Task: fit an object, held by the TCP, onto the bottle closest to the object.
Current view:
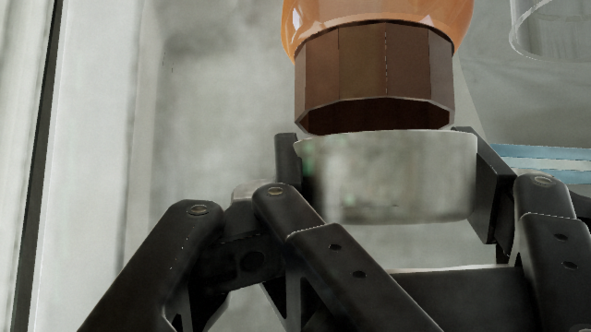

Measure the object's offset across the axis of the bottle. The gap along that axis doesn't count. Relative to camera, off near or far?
Far
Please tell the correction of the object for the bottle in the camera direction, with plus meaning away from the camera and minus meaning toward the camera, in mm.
-2.3 mm
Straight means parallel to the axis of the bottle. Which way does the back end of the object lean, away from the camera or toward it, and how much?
Away from the camera, 8 degrees.
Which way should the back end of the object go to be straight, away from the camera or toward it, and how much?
Toward the camera, 8 degrees.
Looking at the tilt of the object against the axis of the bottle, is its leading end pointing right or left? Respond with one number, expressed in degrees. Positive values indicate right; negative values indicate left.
-1
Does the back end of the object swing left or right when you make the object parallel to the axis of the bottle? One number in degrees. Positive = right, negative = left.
-1
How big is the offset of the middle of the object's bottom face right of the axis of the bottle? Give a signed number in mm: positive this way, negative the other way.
+2.5
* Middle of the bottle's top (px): x=373, y=123
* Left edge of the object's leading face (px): x=293, y=145
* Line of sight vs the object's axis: 84°
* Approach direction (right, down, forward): [0.01, -0.98, 0.20]
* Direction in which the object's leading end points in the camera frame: [-0.02, -1.00, 0.06]
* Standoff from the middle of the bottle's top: 5.1 mm
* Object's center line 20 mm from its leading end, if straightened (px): x=383, y=207
